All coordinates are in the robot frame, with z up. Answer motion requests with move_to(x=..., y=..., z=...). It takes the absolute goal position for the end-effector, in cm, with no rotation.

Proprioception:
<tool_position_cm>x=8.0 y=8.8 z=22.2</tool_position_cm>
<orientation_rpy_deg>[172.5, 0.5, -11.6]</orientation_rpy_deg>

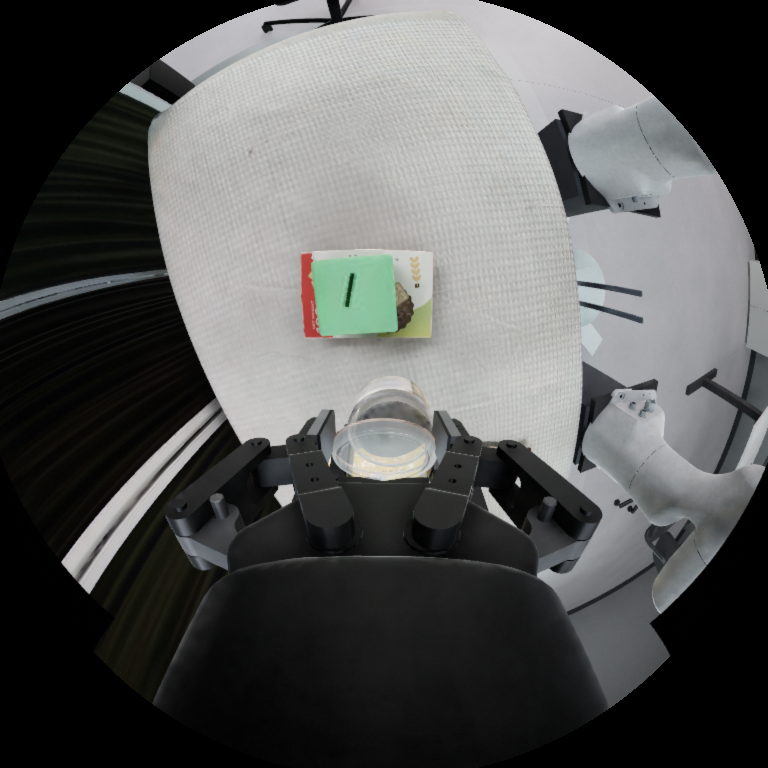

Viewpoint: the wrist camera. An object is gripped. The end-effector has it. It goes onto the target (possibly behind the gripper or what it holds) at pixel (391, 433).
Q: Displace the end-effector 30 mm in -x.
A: move_to(x=5.0, y=8.8, z=22.2)
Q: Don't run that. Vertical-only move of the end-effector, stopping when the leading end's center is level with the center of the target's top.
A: move_to(x=8.0, y=8.8, z=20.4)
